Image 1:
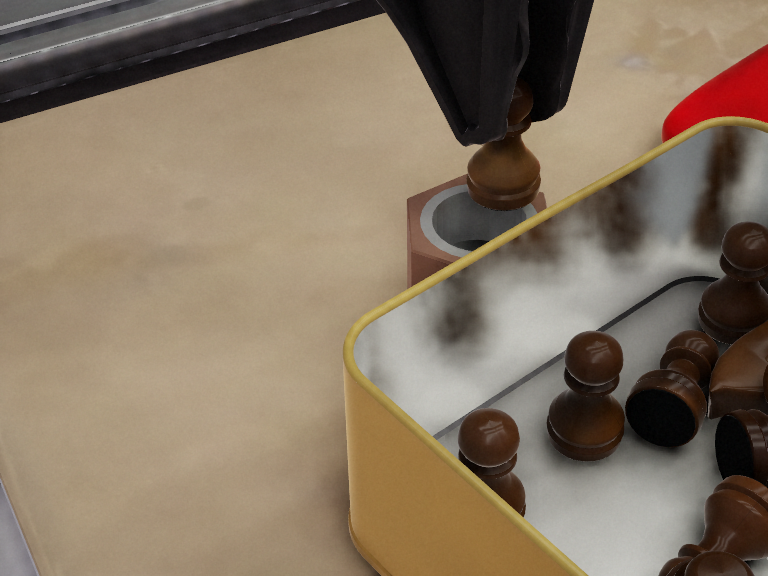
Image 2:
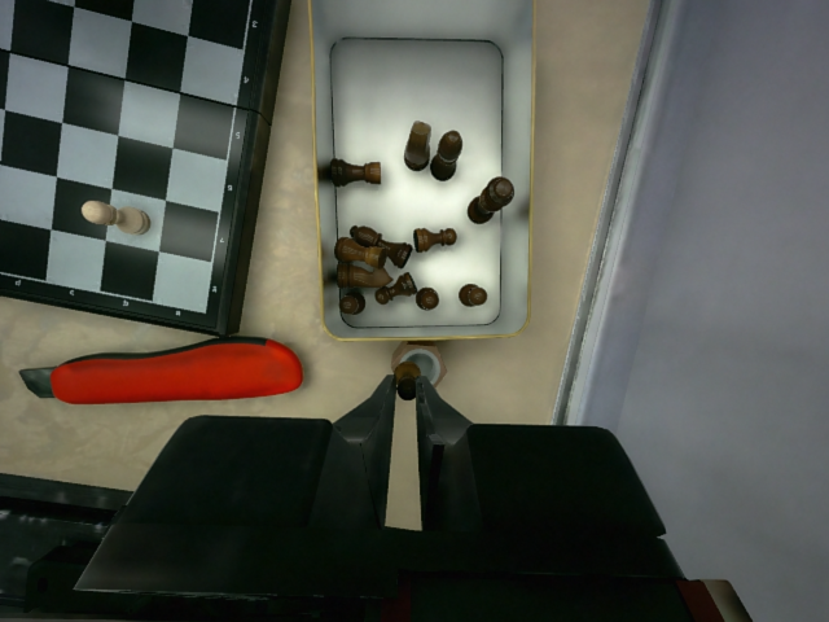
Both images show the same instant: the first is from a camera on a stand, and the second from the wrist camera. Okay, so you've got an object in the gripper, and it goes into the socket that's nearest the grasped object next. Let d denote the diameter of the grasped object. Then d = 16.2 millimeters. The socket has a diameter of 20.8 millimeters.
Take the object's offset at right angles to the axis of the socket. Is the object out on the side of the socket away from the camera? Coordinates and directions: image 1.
Yes

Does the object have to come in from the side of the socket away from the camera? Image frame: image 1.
Yes

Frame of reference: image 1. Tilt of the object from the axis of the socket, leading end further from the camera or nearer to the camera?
Nearer

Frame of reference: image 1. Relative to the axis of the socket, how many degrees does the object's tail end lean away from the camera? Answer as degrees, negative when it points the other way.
3

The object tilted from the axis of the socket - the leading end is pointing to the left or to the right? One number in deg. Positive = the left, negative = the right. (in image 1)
-2

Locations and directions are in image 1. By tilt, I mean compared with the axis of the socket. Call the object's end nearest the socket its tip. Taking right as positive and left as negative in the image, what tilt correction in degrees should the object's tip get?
-2°
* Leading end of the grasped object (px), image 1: (503, 191)
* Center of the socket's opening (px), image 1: (479, 220)
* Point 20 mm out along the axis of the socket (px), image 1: (482, 146)
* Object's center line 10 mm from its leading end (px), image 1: (503, 153)
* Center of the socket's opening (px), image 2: (419, 369)
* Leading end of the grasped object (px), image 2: (407, 372)
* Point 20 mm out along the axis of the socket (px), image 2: (421, 380)
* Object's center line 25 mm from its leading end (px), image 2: (408, 390)
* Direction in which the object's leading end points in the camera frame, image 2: [-0.04, -0.14, 0.99]
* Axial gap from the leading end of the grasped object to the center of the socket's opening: 3.8 mm
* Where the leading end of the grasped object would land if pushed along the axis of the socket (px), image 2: (407, 371)
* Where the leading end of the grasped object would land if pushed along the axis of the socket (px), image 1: (502, 205)
